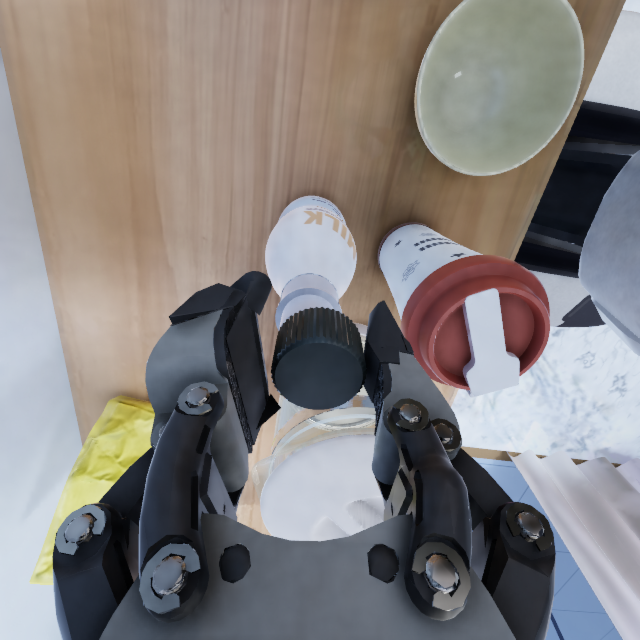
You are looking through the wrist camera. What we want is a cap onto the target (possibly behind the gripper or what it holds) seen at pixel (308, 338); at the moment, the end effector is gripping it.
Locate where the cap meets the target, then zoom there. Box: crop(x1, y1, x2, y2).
crop(220, 250, 400, 430)
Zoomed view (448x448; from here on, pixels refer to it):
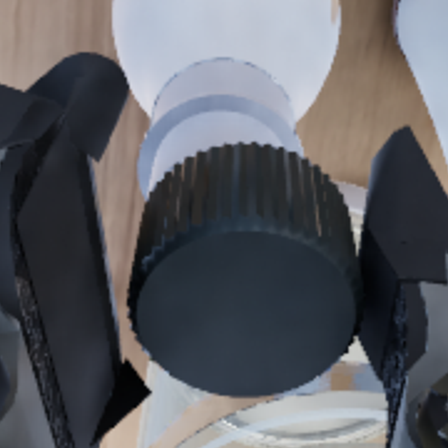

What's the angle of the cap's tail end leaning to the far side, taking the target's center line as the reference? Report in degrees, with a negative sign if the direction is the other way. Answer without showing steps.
5

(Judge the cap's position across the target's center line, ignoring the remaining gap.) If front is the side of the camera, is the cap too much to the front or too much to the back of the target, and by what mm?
Too much to the front, 8.0 mm.

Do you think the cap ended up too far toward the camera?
Yes

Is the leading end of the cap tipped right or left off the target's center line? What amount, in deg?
right, 1 degree

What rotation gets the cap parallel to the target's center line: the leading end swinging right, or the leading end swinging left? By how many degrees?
left, 1 degree
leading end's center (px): (246, 232)
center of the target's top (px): (220, 219)
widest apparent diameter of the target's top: 151 px
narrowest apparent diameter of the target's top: 130 px
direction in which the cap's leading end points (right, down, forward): [0.00, -0.53, 0.85]
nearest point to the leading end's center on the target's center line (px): (218, 277)
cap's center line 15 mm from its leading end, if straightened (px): (247, 289)
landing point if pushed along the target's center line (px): (244, 178)
